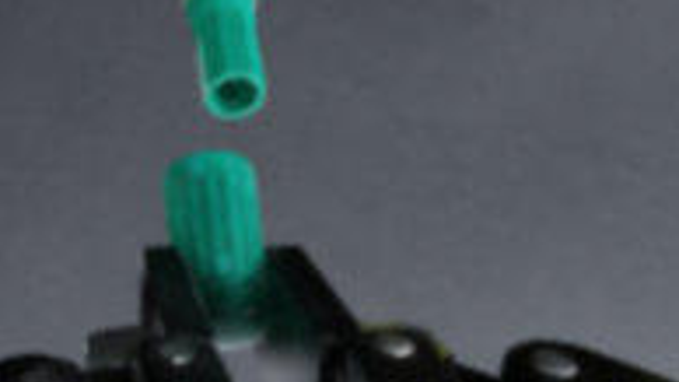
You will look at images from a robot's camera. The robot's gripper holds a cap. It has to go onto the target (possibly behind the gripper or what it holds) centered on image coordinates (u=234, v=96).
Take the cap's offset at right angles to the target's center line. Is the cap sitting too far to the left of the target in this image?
Yes
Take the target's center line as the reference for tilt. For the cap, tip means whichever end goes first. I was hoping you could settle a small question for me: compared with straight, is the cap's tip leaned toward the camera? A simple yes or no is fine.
Yes
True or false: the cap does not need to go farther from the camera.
False
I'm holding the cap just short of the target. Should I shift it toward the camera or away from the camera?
I should shift it away from the camera.
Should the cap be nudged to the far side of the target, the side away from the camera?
Yes
